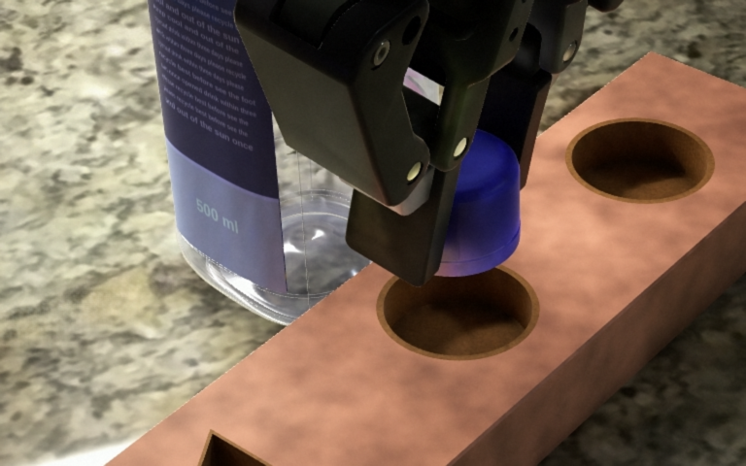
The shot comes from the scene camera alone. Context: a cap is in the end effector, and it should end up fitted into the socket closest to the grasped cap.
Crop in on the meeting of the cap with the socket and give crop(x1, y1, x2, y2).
crop(260, 116, 610, 466)
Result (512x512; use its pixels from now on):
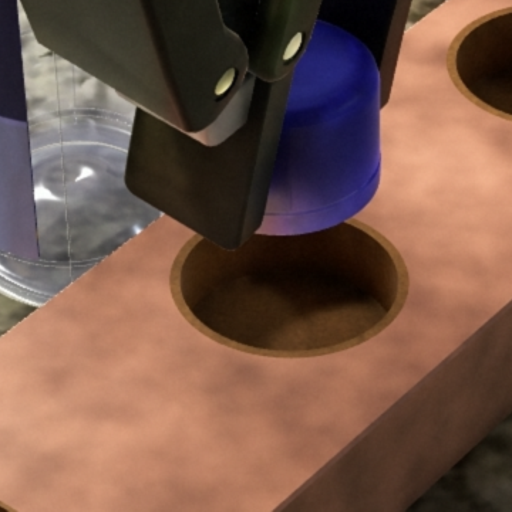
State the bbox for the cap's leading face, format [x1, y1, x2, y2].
[182, 116, 380, 236]
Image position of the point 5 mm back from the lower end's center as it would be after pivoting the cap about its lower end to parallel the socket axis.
(281, 149)
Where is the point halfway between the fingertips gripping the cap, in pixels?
(255, 150)
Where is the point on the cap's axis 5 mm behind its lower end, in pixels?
(281, 149)
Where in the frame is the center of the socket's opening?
(289, 279)
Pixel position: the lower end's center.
(281, 175)
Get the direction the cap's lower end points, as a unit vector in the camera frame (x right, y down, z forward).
[0.03, 0.80, 0.61]
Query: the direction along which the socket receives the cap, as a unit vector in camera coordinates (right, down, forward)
[0.02, 0.79, 0.61]
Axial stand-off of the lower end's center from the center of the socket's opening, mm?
30.8 mm
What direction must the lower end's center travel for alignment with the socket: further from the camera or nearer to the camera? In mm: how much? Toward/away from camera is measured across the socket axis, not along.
11.7 mm further
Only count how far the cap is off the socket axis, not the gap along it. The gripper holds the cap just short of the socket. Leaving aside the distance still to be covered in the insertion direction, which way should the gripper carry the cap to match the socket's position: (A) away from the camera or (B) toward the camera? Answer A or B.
A
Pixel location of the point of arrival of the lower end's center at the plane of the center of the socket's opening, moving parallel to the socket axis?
(280, 325)
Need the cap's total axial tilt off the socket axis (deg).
1
